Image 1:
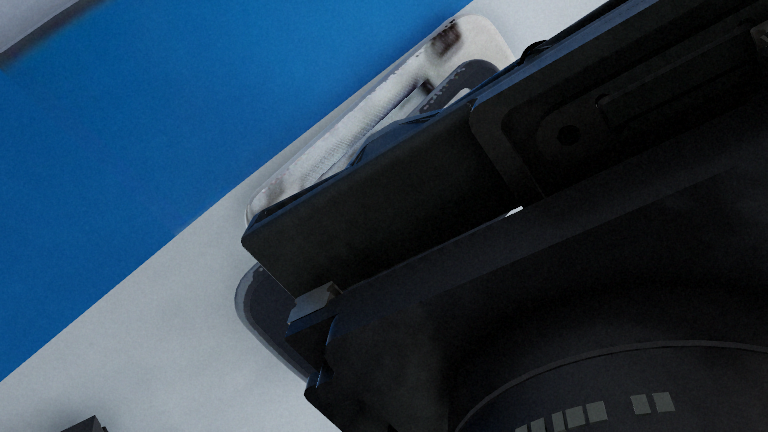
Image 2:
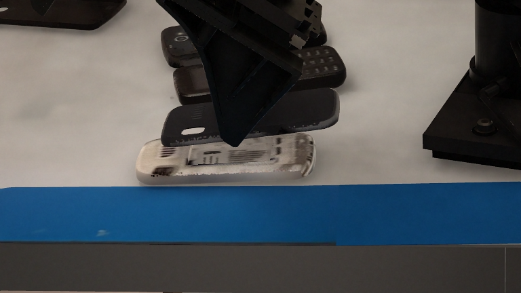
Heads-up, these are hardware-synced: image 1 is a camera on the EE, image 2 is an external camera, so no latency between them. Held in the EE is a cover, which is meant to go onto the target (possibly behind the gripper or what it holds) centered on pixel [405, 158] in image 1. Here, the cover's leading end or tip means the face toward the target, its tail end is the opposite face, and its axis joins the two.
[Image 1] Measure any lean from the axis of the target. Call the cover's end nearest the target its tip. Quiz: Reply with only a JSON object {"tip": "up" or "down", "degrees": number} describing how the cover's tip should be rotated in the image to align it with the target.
{"tip": "up", "degrees": 4}
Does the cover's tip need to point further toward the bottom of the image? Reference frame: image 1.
No
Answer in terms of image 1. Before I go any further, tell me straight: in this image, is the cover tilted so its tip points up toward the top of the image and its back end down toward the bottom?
No
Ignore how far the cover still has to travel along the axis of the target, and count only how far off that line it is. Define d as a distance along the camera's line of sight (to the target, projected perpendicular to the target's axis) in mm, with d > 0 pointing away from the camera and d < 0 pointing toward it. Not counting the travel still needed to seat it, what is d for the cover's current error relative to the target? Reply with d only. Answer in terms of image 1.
-1
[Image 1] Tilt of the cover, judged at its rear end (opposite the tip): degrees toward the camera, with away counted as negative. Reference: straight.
-3°
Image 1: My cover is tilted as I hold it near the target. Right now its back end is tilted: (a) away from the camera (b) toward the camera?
a
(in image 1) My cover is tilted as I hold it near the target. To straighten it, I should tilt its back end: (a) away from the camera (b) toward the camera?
b
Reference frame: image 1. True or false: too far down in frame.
True
